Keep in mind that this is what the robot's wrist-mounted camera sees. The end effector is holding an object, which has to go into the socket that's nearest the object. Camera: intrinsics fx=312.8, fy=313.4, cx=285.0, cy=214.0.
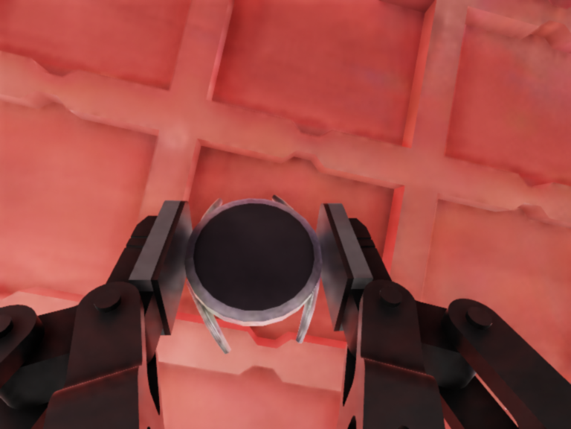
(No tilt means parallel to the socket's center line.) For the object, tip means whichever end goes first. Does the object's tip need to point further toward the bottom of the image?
No
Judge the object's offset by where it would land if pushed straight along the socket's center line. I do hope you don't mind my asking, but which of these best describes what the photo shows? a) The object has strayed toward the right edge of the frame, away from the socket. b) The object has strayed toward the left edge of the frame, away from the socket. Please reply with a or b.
b
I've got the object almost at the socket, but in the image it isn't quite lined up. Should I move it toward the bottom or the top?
top
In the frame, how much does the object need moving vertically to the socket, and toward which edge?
6 mm, toward the top edge
